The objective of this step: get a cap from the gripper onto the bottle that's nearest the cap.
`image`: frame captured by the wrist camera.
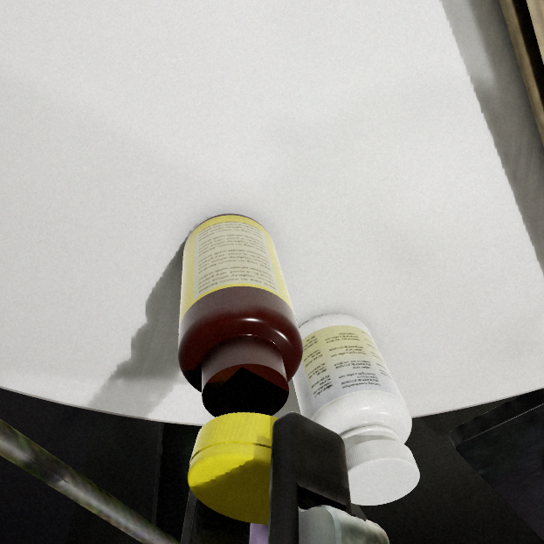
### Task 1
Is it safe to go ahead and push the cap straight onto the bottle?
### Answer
Not yet. Swing the cap's tail end 15° right, pivoting on its leading end. Move the cap 1.9 mm left. Then push it straight on.
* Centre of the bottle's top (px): (245, 395)
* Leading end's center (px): (258, 451)
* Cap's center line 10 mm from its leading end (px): (253, 480)
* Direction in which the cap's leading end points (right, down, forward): [0.17, -0.63, 0.76]
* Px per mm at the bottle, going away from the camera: 1.9
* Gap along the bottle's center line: 24.1 mm
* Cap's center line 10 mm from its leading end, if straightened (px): (261, 479)
